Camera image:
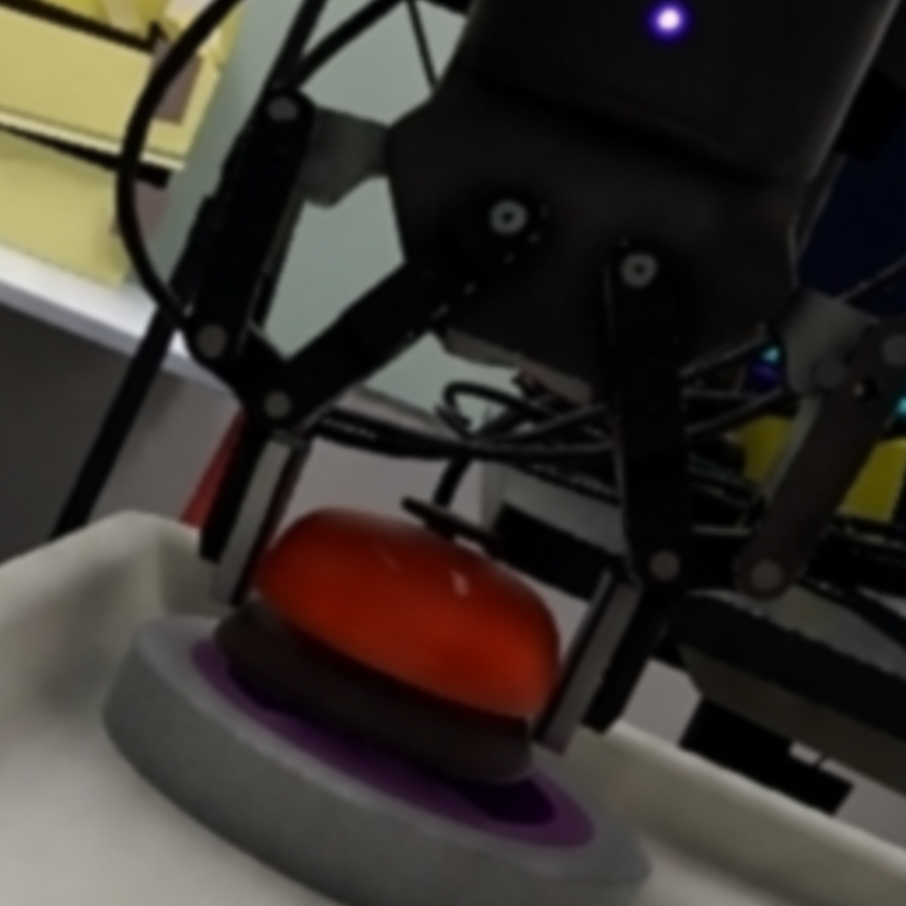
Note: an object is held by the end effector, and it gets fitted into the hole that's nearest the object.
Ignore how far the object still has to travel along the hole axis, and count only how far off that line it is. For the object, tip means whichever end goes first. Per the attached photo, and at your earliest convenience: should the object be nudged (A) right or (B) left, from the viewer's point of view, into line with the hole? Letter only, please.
A
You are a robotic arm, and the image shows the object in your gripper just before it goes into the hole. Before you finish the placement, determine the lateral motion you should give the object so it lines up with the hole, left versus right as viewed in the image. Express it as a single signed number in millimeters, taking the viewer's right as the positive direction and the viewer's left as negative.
+6.9 mm
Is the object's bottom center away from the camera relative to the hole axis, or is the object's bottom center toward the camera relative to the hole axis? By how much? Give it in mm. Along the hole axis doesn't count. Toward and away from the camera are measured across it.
Unclear from this view: somewhere between 6.0 mm toward and 8.0 mm away. A closer look or another angle would help.
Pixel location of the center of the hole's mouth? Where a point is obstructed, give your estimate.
[389, 734]
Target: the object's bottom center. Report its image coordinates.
[366, 703]
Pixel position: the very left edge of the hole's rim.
[229, 659]
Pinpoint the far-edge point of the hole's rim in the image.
[403, 700]
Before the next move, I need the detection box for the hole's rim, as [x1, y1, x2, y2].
[227, 654, 555, 825]
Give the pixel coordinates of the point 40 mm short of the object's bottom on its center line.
[443, 531]
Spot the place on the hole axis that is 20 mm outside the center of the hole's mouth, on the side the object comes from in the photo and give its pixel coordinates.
[428, 649]
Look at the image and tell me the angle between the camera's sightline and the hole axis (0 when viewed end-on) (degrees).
77°
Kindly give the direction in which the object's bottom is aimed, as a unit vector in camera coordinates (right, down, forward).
[-0.37, 0.91, 0.18]
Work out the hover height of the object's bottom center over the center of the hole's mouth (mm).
3.2 mm
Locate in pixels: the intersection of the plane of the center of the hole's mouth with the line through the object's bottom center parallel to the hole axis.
[360, 716]
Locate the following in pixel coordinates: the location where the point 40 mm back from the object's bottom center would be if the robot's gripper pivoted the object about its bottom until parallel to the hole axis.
[444, 532]
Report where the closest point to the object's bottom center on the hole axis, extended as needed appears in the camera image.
[395, 721]
